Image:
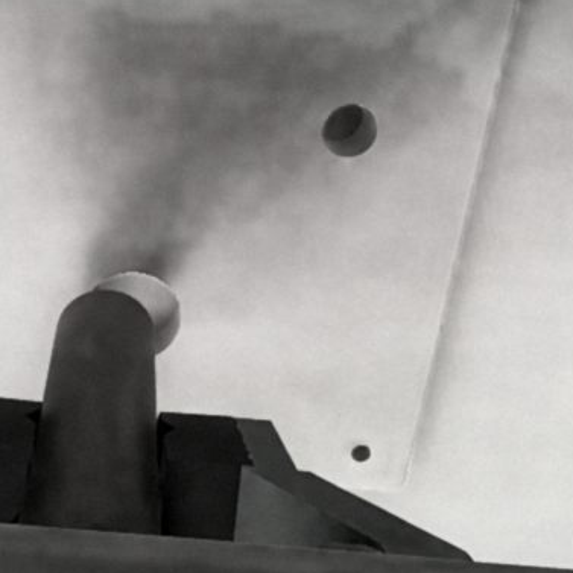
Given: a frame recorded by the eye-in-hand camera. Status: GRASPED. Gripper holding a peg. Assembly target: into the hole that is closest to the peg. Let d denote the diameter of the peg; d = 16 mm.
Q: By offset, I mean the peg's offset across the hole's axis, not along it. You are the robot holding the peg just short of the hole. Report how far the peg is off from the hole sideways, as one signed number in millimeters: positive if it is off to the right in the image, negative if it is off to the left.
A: -4.4 mm
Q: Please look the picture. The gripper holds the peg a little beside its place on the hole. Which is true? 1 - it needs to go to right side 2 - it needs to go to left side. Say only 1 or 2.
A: 1
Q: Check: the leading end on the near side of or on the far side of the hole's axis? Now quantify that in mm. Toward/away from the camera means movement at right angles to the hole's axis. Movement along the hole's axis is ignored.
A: 2.6 mm to the near side
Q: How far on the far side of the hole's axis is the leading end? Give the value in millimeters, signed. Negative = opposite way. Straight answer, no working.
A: -2.6
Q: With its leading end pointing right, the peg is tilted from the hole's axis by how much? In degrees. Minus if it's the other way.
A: -1
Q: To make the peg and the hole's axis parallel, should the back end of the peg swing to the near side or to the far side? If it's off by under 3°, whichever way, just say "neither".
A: neither
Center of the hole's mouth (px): (132, 317)
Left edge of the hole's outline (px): (83, 314)
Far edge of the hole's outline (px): (129, 360)
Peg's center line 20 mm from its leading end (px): (99, 409)
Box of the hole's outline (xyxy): [84, 273, 181, 360]
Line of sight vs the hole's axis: 29°
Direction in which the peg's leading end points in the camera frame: [-0.02, -0.29, 0.96]
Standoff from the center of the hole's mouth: 9.8 mm
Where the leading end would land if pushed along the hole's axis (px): (108, 302)
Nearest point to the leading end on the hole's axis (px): (131, 347)
